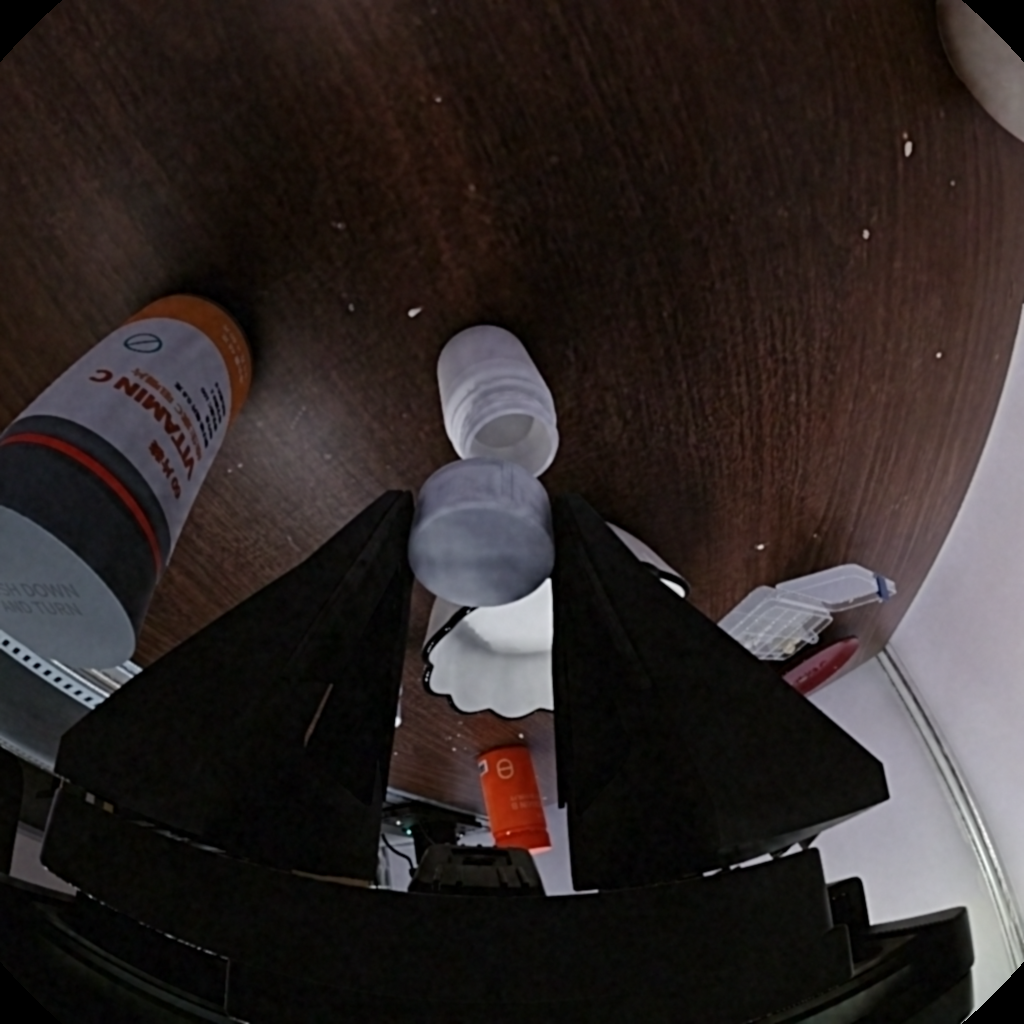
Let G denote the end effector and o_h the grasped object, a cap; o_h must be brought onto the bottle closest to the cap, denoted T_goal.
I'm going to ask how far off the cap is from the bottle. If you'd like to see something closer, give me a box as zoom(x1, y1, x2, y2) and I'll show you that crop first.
zoom(340, 260, 690, 610)
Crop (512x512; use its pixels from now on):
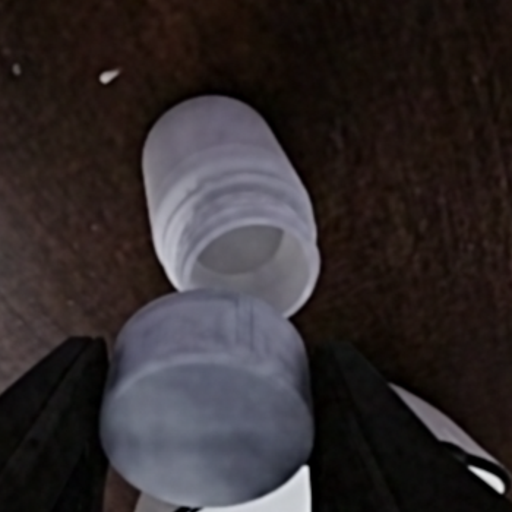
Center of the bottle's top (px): (251, 278)
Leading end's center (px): (209, 371)
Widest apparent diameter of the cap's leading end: 196 px
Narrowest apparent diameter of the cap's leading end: 154 px
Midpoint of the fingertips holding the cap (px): (209, 376)
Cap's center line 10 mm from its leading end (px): (207, 416)
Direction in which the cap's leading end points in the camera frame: [-0.01, -0.62, 0.78]
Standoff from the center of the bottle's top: 24.4 mm
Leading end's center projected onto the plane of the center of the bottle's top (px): (189, 279)
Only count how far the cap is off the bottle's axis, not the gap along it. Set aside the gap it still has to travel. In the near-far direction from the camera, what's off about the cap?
It's too near the camera.
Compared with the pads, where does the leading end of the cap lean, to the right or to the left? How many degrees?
0.1° left
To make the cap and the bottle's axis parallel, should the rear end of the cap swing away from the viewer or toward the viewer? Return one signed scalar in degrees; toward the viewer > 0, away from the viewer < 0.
-5.8
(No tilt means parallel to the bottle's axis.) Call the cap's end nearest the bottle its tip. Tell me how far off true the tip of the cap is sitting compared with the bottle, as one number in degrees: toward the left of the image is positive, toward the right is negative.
-9.4°
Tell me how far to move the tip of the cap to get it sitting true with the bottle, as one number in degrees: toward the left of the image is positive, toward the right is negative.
9.4°
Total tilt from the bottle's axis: 11.0°
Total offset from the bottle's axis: 11.3 mm
